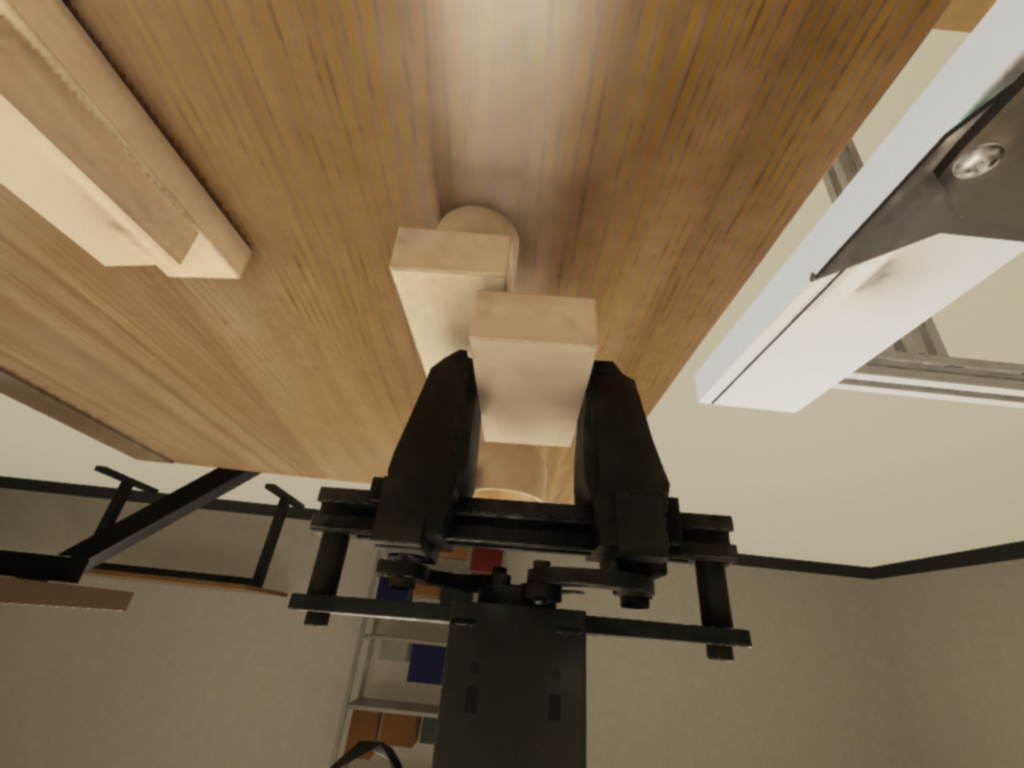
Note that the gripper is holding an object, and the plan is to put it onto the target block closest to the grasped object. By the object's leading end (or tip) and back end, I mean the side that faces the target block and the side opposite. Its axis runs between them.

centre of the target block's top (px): (460, 341)
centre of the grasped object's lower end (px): (532, 361)
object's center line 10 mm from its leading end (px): (530, 390)
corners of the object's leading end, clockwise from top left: (475, 289), (597, 296), (570, 410), (488, 405)
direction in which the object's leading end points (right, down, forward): [0.08, -0.86, 0.50]
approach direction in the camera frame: [0.09, -0.87, 0.48]
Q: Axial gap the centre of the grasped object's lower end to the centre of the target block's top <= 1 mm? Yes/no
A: no
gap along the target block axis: 4.3 mm
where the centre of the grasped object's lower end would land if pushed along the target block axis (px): (533, 349)
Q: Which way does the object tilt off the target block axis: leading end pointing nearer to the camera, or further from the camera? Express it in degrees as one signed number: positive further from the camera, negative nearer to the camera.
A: 1
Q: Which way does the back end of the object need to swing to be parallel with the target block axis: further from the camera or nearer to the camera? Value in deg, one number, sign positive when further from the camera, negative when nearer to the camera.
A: 1
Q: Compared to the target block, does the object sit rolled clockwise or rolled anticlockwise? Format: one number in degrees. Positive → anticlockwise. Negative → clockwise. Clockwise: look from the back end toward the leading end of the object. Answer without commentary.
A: -1
